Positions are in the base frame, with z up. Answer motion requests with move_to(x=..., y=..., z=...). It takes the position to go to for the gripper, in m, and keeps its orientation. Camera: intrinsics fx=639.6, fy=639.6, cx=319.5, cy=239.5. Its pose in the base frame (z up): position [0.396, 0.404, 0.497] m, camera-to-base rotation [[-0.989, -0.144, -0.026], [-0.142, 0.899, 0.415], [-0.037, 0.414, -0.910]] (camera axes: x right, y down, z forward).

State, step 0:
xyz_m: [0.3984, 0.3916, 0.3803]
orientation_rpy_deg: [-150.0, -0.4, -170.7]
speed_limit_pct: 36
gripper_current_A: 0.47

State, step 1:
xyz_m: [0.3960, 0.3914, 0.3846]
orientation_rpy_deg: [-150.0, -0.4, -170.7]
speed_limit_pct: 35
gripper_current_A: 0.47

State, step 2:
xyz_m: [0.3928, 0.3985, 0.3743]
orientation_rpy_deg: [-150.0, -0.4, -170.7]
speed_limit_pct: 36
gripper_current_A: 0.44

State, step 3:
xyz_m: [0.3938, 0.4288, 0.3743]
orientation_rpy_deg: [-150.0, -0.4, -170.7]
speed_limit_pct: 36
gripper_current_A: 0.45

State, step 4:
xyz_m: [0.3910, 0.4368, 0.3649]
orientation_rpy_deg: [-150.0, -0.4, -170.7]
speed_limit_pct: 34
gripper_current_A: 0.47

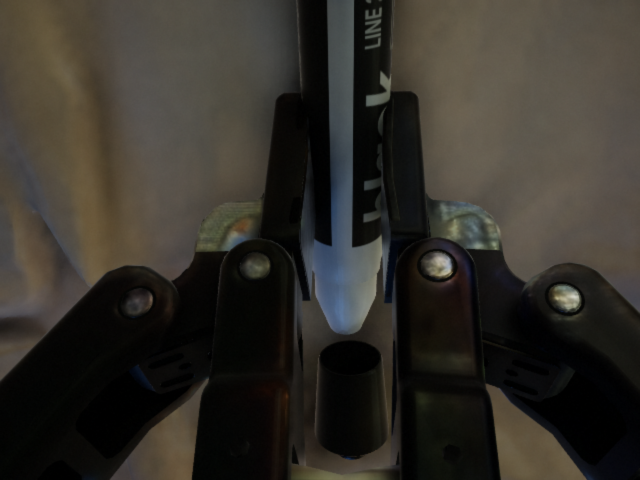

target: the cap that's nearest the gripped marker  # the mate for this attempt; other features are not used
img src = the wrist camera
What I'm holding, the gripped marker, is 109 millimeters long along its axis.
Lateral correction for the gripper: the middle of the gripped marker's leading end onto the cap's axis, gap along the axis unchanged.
move_to(x=0.3901, y=0.4366, z=0.3677)
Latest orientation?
[-150.0, -0.4, -170.7]
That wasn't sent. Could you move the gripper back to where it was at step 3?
move_to(x=0.3938, y=0.4288, z=0.3743)
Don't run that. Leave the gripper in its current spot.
move_to(x=0.3910, y=0.4368, z=0.3649)
